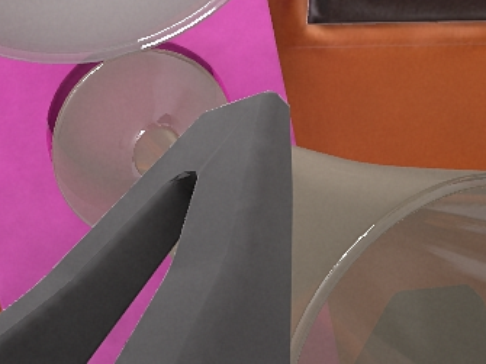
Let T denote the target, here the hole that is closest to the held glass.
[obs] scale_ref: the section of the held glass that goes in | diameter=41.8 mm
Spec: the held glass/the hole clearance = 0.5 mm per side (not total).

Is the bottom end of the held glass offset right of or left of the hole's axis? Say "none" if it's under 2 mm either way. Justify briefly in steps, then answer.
Leading end at [144, 143], hole at [141, 129]
Gap along the axis ≈ 8.1 mm
Pushed straight in, it lands at [139, 129]
Its miss has a component of 1.4 px left
Scale that way ≈ 4.42 px/mm
Offset = 1.4 / 4.42 = 0.3 mm
So: none

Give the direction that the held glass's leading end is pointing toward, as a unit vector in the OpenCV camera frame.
[-0.36, -0.09, 0.93]

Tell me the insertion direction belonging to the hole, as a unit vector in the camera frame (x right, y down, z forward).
[-0.13, -0.25, 0.96]

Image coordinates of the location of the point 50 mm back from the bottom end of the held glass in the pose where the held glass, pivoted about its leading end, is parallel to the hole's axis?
[182, 262]

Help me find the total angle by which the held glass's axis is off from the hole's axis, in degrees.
16 degrees
